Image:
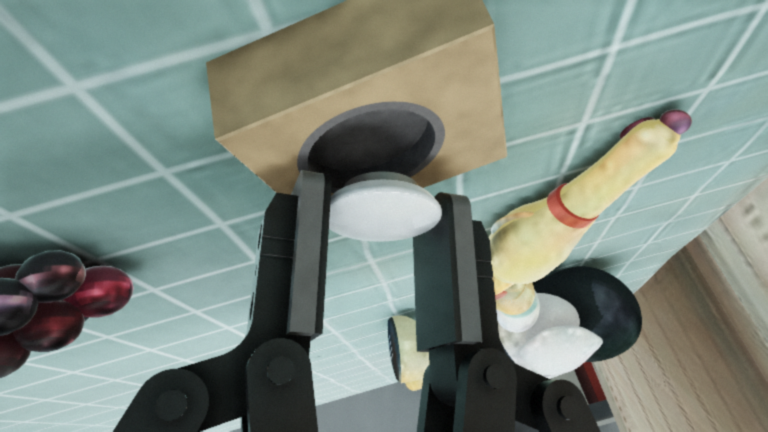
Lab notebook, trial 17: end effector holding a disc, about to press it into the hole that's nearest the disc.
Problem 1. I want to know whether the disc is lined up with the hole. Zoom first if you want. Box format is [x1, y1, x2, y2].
[270, 40, 530, 300]
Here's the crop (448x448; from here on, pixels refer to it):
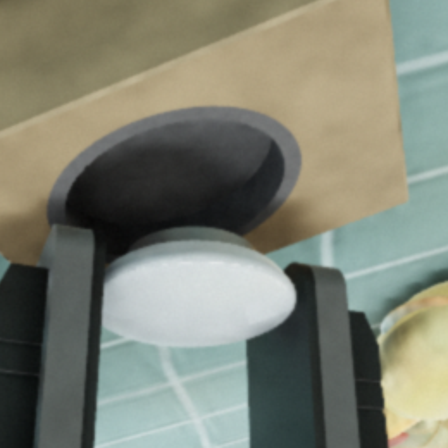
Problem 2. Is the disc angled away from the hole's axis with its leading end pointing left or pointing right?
Right
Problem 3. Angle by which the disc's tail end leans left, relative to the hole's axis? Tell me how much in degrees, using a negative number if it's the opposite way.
13
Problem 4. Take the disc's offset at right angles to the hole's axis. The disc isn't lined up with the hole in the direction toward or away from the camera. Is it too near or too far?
Too far
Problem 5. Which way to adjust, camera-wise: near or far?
Near.
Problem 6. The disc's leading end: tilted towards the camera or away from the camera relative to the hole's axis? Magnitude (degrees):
0°
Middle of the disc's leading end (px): [191, 259]
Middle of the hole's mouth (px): [176, 195]
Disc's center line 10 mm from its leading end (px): [192, 322]
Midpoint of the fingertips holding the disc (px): [183, 310]
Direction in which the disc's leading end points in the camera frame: [-0.02, -0.91, 0.42]
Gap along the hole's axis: 7.5 mm
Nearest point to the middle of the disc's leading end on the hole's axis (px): [189, 239]
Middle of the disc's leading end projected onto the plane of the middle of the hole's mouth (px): [178, 217]
